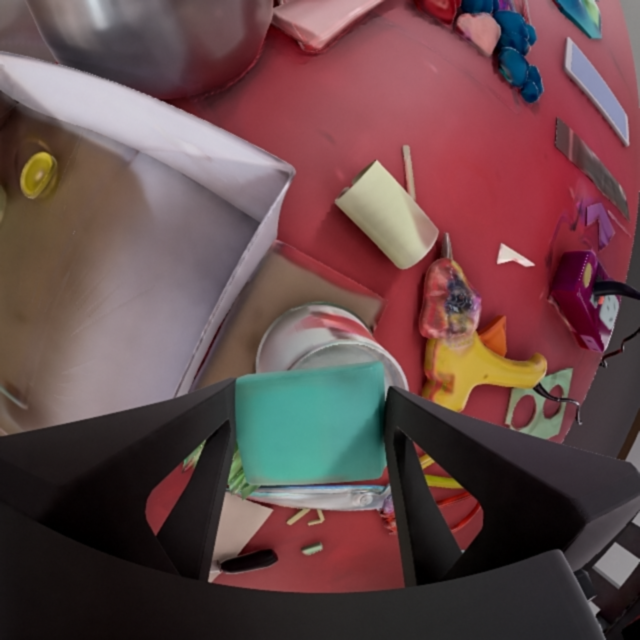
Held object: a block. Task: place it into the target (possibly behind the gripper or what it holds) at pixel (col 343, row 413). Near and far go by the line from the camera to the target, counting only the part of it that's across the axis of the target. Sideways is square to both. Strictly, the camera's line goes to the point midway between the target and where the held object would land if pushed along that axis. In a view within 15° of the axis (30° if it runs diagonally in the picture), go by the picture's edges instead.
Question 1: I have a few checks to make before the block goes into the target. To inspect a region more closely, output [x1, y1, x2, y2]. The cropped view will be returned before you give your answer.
[130, 230, 450, 550]
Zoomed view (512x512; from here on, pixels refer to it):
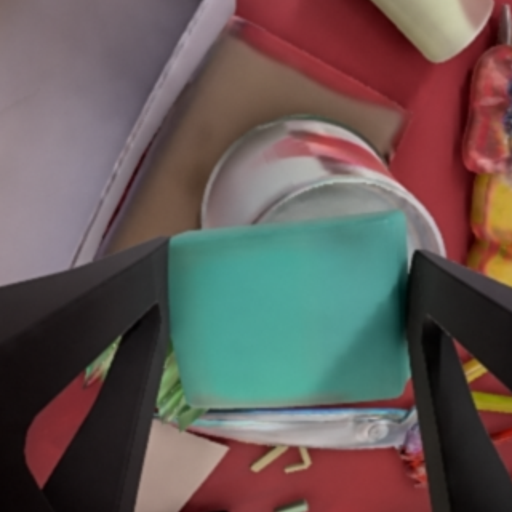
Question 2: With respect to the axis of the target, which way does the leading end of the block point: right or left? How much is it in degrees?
Right, 8 deg
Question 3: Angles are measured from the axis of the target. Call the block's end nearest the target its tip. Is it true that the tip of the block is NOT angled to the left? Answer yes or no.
yes
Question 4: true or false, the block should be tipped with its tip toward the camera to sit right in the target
true
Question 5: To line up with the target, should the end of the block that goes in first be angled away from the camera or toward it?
toward
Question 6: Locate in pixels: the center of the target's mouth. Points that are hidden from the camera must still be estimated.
(342, 293)
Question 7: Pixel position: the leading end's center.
(300, 312)
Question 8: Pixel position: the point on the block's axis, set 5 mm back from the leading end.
(300, 322)
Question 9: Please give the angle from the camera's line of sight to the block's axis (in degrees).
25 deg
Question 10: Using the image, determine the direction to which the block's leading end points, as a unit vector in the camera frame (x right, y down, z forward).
[-0.03, -0.10, 0.99]
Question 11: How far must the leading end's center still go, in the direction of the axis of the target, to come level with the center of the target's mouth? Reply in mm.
7 mm
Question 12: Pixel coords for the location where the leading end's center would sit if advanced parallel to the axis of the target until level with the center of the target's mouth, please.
(294, 299)
